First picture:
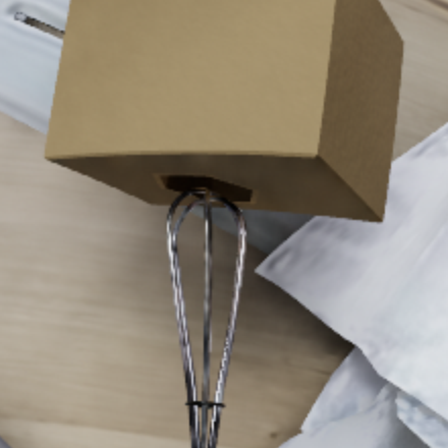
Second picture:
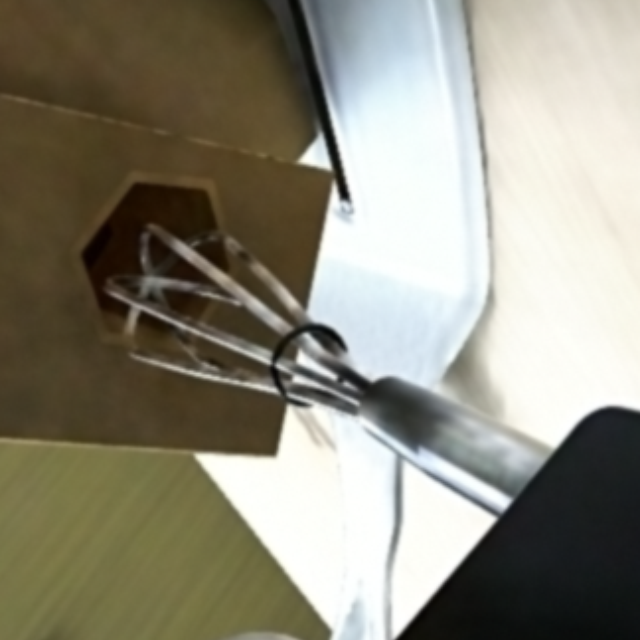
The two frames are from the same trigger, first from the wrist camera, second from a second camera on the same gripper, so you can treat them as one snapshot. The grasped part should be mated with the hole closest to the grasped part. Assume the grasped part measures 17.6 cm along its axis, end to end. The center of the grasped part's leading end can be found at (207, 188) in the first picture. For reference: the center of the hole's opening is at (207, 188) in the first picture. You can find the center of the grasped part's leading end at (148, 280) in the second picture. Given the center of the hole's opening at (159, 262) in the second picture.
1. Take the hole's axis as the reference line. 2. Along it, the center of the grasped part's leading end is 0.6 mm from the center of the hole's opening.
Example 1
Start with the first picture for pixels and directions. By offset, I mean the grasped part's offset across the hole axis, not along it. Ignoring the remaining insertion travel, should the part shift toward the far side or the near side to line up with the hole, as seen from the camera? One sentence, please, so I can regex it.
It should shift toward the far side.
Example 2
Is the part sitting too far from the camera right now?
No
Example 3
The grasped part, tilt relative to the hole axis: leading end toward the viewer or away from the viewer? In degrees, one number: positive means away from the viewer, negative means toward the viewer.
7
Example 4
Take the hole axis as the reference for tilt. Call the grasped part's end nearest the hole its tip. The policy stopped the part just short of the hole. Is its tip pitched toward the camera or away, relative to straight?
Its tip is pitched away from the camera.
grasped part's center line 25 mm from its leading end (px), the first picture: (206, 295)
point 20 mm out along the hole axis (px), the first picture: (193, 273)
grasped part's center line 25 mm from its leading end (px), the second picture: (221, 319)
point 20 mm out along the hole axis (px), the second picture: (245, 289)
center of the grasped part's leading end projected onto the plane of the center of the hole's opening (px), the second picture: (146, 279)
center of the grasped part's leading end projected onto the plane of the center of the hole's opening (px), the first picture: (207, 185)
